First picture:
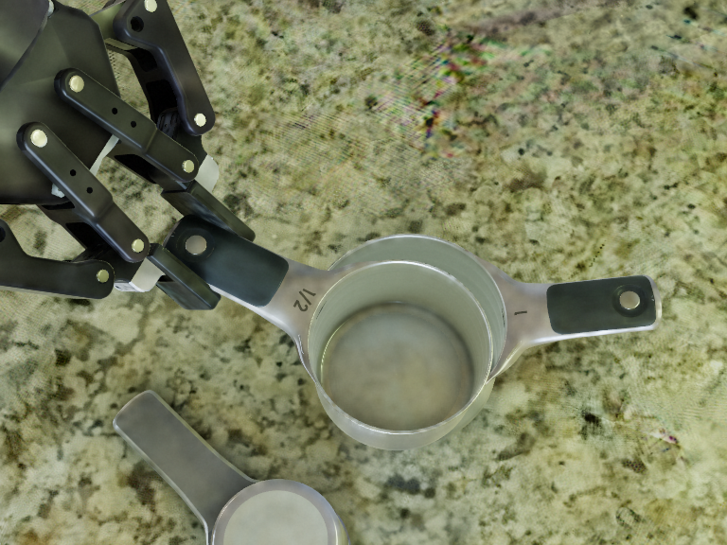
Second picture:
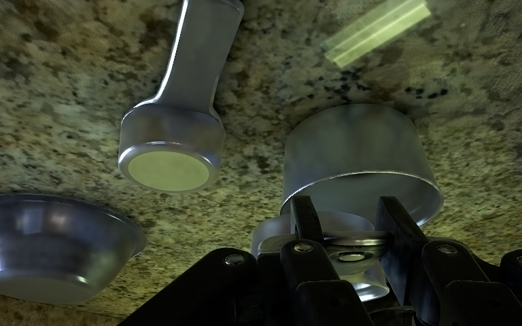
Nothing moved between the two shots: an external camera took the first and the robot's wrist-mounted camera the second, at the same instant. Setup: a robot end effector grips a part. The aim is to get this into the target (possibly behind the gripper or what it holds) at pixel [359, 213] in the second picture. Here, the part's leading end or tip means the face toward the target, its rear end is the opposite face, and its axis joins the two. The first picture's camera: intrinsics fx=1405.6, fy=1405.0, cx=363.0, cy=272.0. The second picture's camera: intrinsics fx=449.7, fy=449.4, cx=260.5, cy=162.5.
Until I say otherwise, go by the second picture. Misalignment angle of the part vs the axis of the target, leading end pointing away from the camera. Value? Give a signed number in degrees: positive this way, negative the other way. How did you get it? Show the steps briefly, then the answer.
If it were straight, the part would be seen about 66° from end-on
It's seen about 73° from end-on
Its rear end leans 73 - 66 = 7° away from the camera, so its leading end points toward the camera
Answer: -7

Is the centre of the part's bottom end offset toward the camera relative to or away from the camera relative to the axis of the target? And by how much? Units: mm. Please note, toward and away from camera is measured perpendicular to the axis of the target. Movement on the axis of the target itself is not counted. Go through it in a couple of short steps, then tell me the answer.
The second picture: leading end at x=312, y=230, target at x=359, y=213
The first picture: leading end at x=395, y=374, target at x=405, y=323
Let g be the gap along the axis, d the offset away from the second picture's camera, and s the offset to the right in the second picture
s ≈ -26.3 mm
In the second picture it looks 6.1 mm out along the axis: 0.9 g + 0.43 d + 0.03 s = 6.1
In the first picture it looks -6.7 mm across the axis (right is positive): 0.94 d + 0.34 s = -6.7
Solving: g = 6.5 mm, d = 2.4 mm
Answer: away, 2.4 mm

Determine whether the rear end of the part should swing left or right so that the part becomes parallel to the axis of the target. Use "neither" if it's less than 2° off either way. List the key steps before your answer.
Leading end at x=312, y=230
10 mm back along its center line: x=313, y=248
If it were straight, that would be at x=313, y=247
The difference has a component of 0.4 px left
At about 1.87 px/mm, that's 0.4 / 1.87 = 0.2 mm
Its rear end leans asin(0.2 / 10) = 1° that way, so its leading end points right
Answer: neither
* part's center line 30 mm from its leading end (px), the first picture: x=399, y=348
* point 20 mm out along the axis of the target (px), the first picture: x=403, y=302
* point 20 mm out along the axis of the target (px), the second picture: x=364, y=248
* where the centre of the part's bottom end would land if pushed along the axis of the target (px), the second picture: x=311, y=219
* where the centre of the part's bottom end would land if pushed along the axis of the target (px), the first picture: x=395, y=380

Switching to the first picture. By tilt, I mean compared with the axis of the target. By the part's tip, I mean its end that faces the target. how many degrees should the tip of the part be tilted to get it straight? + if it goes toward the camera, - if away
+4°

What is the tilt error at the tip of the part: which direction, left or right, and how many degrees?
Left, 6°

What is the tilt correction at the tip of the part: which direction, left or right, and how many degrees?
Right, 6°
